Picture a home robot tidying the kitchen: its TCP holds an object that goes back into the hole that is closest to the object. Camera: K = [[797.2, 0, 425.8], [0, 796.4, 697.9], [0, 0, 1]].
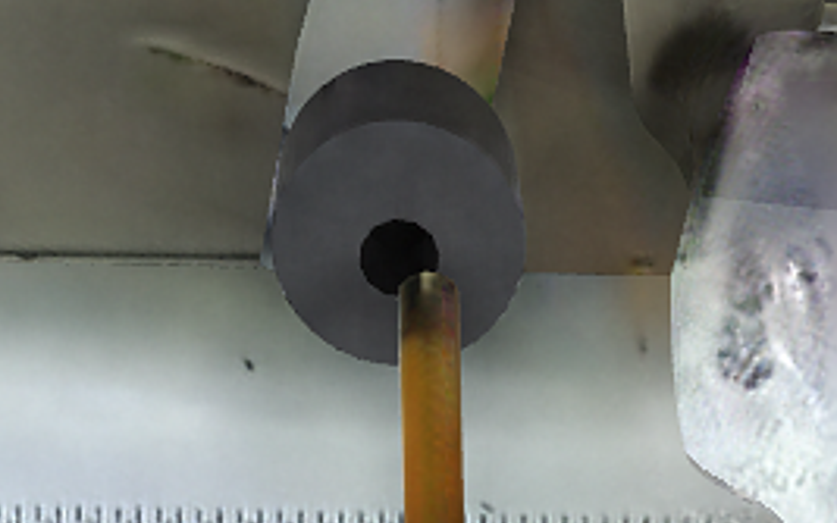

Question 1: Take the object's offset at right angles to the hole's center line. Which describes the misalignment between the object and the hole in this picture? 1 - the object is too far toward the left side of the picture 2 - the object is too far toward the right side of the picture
2
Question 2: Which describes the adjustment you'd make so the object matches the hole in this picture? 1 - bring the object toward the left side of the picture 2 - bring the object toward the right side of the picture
1
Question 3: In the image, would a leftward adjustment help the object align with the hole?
Yes
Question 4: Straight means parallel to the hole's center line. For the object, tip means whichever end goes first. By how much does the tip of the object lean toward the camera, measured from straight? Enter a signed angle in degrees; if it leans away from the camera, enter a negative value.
15.5°
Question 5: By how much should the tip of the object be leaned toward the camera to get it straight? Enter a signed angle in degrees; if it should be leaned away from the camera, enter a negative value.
-15.5°
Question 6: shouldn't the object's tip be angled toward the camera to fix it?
no
